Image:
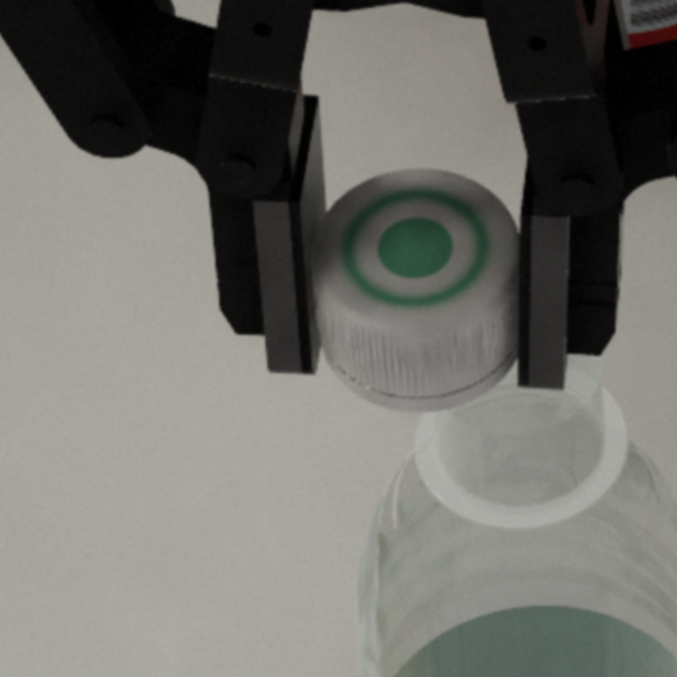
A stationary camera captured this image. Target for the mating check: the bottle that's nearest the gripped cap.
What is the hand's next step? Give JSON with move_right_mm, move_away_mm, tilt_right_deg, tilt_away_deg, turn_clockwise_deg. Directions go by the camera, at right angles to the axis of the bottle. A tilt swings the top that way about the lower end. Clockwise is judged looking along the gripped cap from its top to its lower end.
{"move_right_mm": 13.2, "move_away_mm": -3.2, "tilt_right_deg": 0, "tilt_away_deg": 2, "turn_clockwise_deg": 0}
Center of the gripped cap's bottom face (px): (423, 329)
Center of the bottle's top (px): (516, 366)
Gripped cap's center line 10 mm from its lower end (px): (419, 288)
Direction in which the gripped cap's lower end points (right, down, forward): [0.07, 0.55, 0.83]
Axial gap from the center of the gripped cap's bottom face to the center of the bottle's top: 6.3 mm
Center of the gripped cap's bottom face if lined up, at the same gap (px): (514, 340)
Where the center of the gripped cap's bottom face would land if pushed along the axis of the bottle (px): (425, 356)
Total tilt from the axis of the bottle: 1.5°
